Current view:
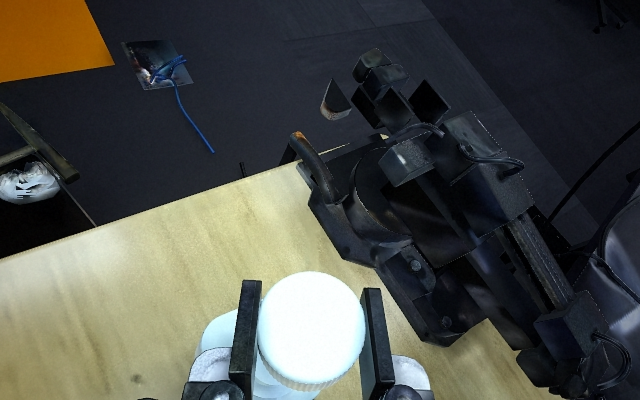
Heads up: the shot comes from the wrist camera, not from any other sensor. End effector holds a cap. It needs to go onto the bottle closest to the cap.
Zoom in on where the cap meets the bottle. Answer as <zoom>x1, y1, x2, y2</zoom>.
<zoom>220, 240, 380, 400</zoom>
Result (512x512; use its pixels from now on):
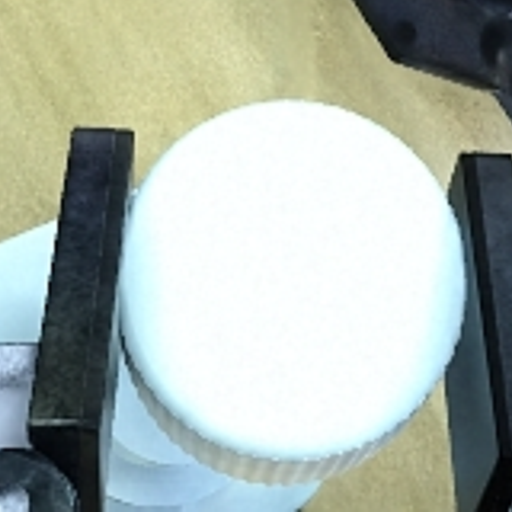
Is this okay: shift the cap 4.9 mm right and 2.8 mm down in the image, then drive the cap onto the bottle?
Not yet. That move goes the wrong way. Tilt the cap's tail end 14 degrees right and 5 degrees down in the image, pivoting on its leading end. Shift the cap 4.9 mm left and 2.8 mm down in the image. Then slide it straight on.
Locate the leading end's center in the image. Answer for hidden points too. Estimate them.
[282, 307]
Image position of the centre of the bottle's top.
[181, 358]
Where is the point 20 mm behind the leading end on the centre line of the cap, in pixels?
[292, 265]
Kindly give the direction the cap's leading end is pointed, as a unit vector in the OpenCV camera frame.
[-0.08, 0.53, 0.84]
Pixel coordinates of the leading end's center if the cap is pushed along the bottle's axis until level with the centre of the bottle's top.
[215, 339]
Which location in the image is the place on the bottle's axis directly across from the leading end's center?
[244, 328]
